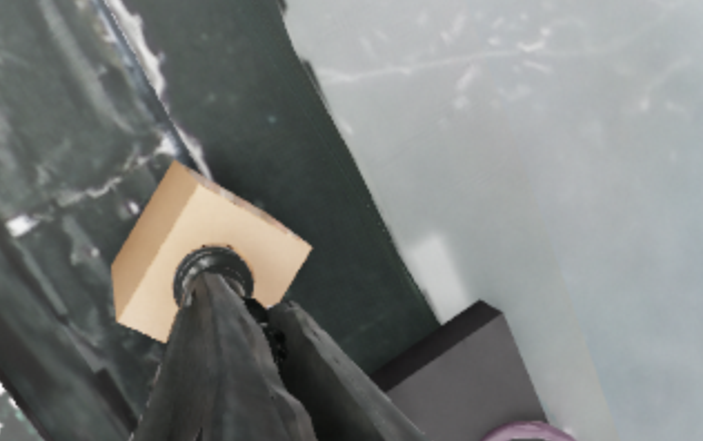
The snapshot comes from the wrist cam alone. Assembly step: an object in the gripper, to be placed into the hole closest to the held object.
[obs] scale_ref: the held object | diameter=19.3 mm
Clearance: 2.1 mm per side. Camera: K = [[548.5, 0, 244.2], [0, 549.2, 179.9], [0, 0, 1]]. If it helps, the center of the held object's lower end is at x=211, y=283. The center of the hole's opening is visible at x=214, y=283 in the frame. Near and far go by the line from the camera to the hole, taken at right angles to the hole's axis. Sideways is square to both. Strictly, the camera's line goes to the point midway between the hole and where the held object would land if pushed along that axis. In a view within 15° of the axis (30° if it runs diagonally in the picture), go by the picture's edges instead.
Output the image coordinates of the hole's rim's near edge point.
x=193, y=249
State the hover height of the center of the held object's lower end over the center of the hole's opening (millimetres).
18 mm
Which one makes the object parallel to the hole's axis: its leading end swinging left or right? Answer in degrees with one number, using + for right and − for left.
0
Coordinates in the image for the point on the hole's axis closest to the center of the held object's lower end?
x=229, y=308
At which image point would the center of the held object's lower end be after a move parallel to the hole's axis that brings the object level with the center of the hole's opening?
x=198, y=260
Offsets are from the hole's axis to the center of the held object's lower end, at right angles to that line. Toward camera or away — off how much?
8 mm toward the camera.
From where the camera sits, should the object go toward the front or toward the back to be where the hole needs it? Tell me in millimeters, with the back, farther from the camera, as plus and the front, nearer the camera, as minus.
+8 mm
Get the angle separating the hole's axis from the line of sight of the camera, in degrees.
24°
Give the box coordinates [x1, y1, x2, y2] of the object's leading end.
[172, 244, 249, 320]
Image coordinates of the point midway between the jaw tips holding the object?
x=257, y=286
